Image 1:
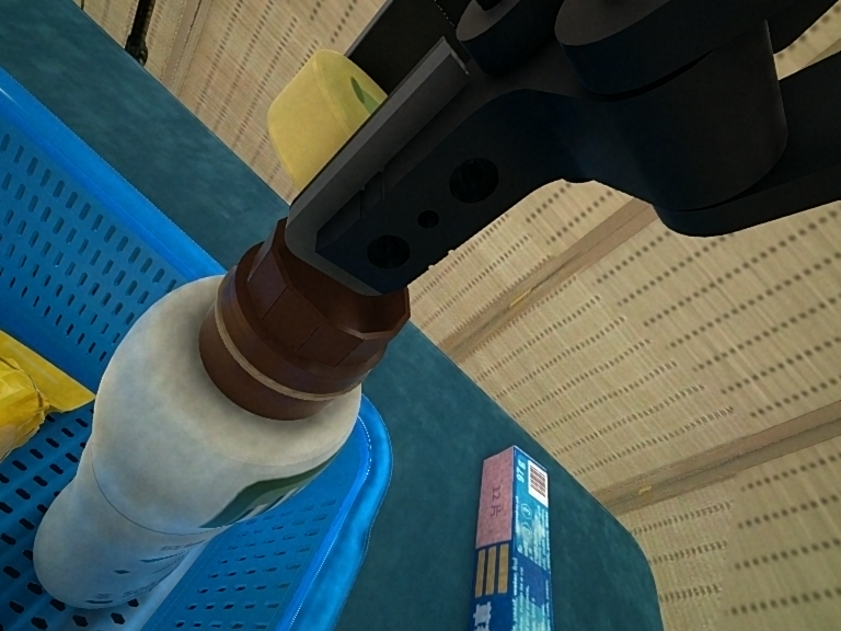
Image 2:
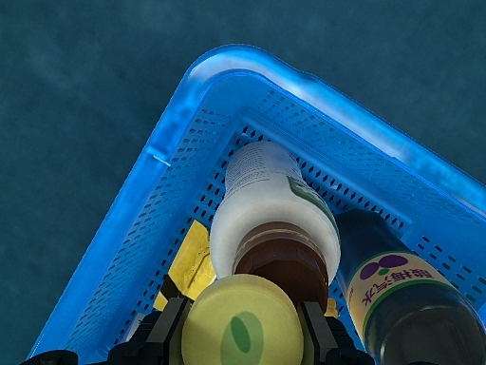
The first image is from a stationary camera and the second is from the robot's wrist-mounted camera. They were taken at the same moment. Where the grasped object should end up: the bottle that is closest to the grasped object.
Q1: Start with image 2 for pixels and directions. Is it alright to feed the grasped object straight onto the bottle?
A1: Not yet. Tilt the grasped object's tail end 10.9° away from the camera, pivoting on its leading end. Shift the grasped object 0.0154 m right and 0.0056 m towards the camera. Then push it straight on.
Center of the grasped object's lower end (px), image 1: (345, 184)
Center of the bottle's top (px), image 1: (349, 272)
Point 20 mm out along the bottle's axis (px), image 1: (406, 206)
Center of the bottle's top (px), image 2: (283, 298)
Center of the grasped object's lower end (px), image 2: (243, 328)
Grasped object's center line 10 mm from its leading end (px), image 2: (242, 339)
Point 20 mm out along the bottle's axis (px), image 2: (288, 328)
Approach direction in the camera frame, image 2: [0.01, -0.22, 0.98]
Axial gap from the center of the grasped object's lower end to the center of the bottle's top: 0.0094 m
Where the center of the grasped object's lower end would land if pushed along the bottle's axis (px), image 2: (243, 314)
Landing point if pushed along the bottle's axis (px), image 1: (323, 214)
